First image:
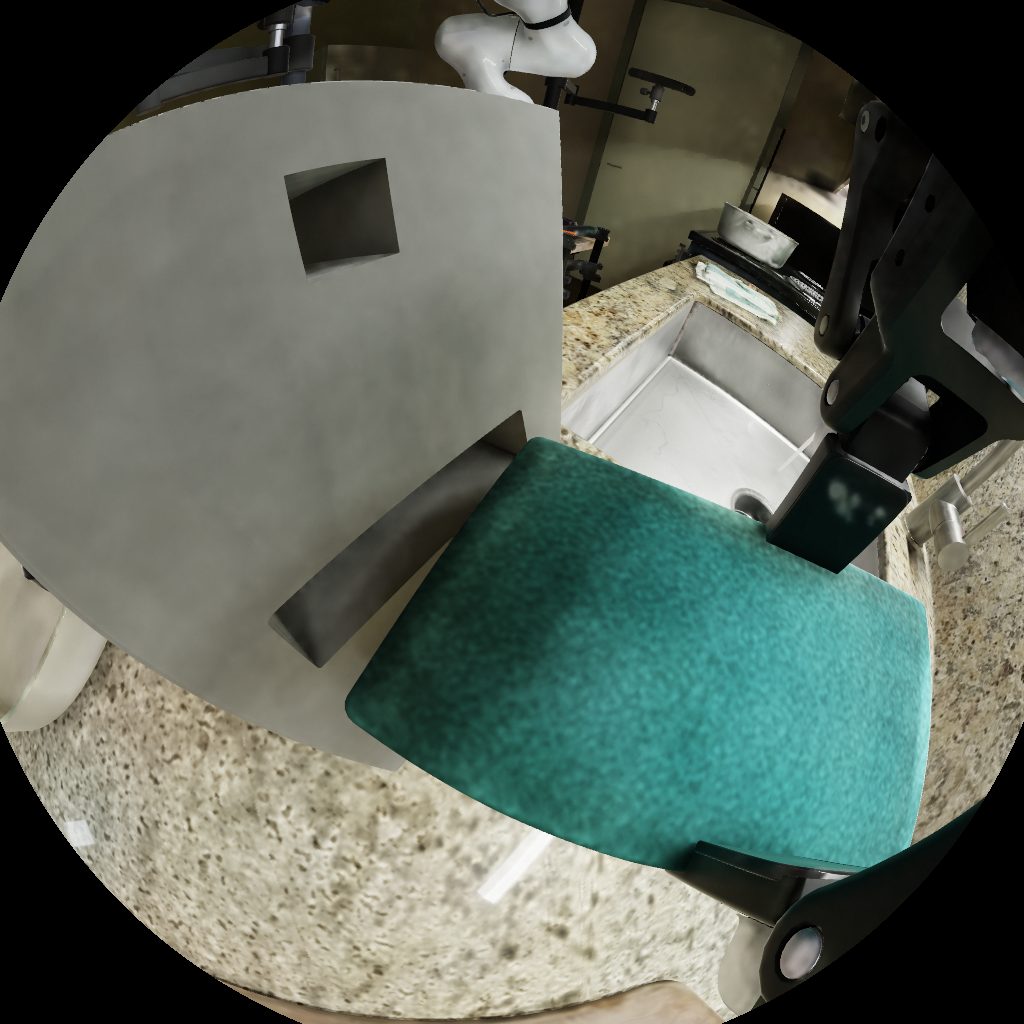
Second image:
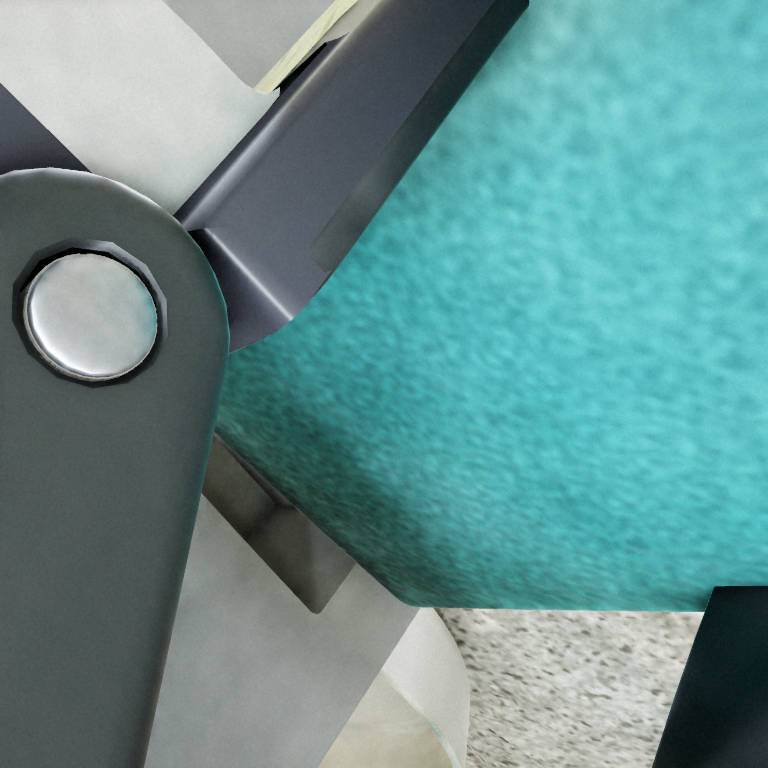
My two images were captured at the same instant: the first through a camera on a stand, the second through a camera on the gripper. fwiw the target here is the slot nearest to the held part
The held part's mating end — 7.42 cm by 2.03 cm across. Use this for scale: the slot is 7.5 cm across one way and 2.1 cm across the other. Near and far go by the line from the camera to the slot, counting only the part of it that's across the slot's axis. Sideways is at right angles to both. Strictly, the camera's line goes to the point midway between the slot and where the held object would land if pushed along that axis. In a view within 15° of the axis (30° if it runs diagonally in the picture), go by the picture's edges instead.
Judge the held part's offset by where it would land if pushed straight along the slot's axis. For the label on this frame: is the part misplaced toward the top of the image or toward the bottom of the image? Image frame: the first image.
Bottom

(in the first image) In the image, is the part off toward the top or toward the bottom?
Bottom

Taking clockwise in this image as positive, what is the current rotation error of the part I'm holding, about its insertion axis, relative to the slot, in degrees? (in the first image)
-3°

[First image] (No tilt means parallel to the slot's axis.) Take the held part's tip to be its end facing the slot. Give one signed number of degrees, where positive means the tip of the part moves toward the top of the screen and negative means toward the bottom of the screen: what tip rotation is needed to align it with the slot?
6

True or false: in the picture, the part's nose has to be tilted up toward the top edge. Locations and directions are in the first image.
True

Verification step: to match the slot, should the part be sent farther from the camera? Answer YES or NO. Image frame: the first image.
NO

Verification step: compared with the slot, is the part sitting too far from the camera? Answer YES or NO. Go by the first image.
YES

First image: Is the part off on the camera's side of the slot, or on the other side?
the other side

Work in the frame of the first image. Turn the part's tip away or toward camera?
away
